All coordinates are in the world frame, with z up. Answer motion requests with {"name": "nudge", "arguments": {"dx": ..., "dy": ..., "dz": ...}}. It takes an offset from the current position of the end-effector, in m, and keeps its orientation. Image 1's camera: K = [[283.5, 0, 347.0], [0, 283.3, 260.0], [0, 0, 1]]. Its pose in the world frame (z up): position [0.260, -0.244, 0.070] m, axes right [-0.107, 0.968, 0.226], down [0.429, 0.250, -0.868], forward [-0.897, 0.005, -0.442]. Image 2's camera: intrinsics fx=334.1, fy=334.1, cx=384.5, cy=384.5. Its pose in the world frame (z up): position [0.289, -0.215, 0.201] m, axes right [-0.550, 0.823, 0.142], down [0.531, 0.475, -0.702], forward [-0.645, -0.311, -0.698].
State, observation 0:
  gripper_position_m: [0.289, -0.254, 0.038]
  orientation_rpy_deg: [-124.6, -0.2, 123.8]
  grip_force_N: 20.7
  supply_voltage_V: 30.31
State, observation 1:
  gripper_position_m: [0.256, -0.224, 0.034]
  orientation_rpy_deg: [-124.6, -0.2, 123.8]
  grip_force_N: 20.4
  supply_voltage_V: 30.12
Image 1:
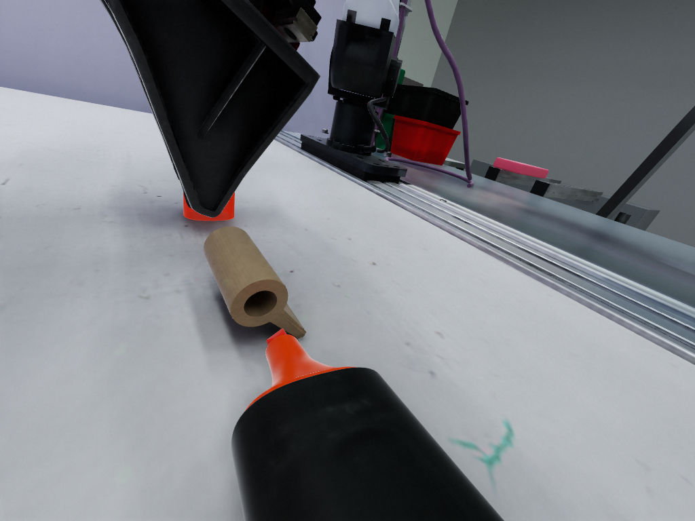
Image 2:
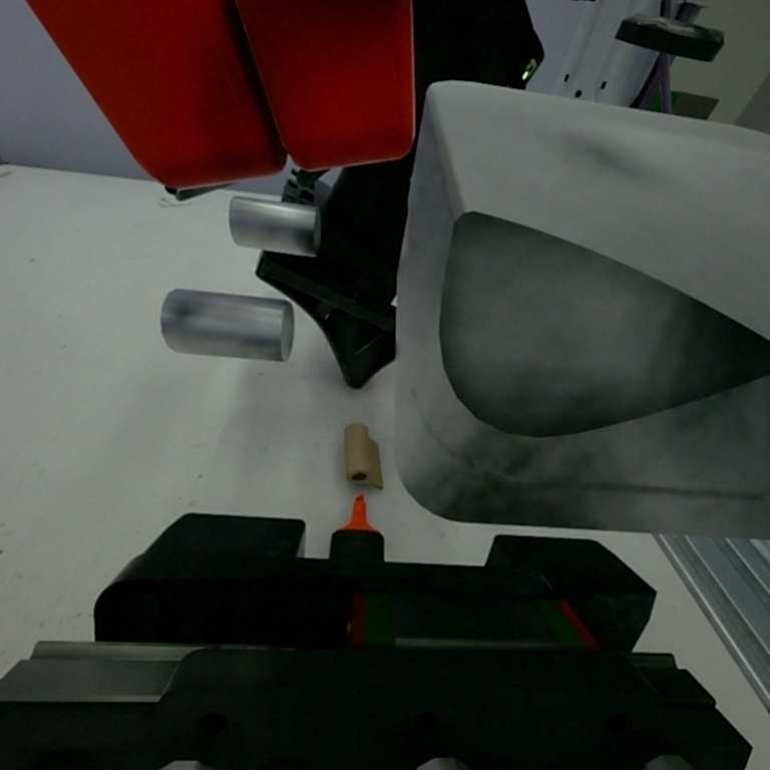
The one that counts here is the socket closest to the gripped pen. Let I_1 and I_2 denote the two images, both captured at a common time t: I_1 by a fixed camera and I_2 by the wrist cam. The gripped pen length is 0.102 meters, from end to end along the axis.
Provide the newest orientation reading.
[-124.6, -0.2, 123.8]

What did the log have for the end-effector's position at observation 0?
[0.289, -0.254, 0.038]

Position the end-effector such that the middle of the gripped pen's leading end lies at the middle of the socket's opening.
{"name": "nudge", "arguments": {"dx": -0.008, "dy": -0.007, "dz": 0.002}}
